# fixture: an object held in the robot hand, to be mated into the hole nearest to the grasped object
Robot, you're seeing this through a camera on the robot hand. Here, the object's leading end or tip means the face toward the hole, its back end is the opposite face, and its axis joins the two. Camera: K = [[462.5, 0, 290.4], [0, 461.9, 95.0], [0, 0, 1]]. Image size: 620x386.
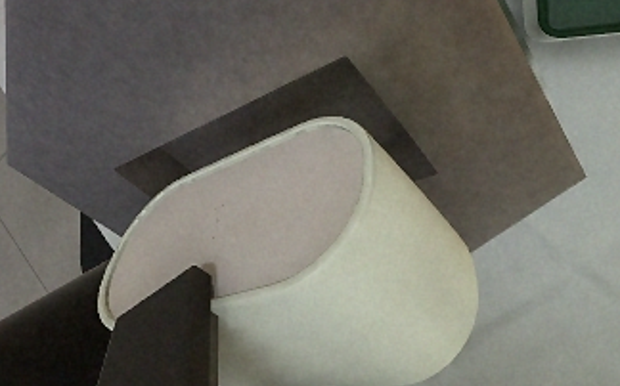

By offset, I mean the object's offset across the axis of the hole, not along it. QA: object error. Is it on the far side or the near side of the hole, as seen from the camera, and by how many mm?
Far side, 3.7 mm
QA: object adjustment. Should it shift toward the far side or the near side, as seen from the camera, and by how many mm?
Near side, 3.7 mm
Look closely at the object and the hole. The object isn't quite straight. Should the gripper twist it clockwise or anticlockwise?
clockwise
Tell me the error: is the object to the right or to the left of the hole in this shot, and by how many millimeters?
To the right, 7.4 millimeters
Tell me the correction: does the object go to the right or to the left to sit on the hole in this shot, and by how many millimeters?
To the left, 7.4 millimeters
